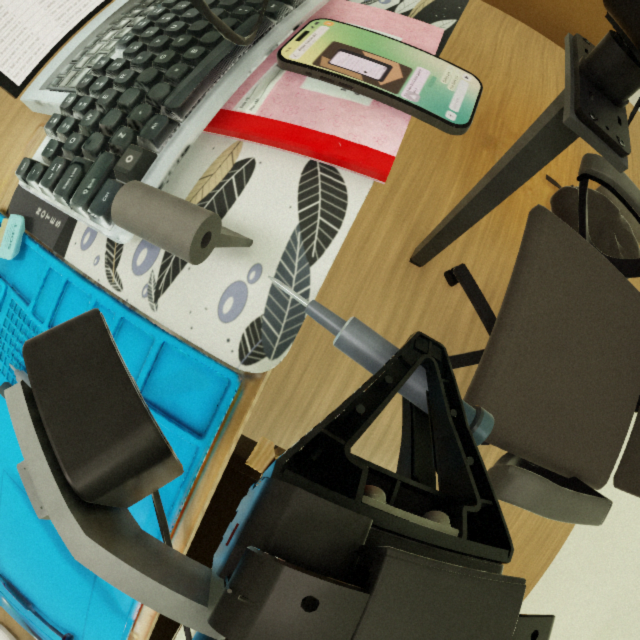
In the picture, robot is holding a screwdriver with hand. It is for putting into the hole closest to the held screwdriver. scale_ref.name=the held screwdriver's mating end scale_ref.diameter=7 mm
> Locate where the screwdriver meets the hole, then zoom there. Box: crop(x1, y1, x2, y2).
crop(160, 190, 350, 380)
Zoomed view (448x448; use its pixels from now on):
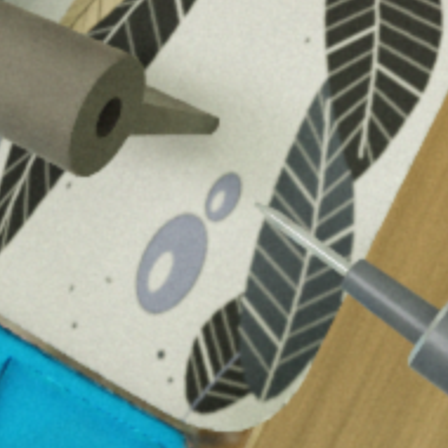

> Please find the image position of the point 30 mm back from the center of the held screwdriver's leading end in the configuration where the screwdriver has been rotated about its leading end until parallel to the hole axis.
(415, 282)

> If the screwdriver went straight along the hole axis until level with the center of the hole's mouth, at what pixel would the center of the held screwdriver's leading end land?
(110, 132)

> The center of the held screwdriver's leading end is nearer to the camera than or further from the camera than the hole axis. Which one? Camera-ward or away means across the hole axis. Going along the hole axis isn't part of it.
further

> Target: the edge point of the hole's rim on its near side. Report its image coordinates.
(100, 113)

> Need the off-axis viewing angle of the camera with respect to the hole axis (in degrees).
64°

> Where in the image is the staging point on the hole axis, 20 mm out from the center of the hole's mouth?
(205, 163)

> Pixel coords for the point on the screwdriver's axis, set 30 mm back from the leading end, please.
(399, 307)

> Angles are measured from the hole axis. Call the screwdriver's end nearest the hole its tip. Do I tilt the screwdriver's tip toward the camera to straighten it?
Yes.

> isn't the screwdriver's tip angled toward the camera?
no

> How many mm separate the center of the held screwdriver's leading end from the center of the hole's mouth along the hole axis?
30 mm

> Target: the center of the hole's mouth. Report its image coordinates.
(108, 117)

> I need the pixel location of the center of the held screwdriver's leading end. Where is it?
(255, 203)

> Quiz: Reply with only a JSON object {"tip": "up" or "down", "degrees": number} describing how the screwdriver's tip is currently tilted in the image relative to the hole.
{"tip": "up", "degrees": 9}

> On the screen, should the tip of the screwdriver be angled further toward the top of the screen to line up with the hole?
No

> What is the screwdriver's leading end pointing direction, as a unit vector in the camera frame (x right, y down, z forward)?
[-0.80, -0.58, 0.13]

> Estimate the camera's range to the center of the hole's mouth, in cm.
13.7 cm
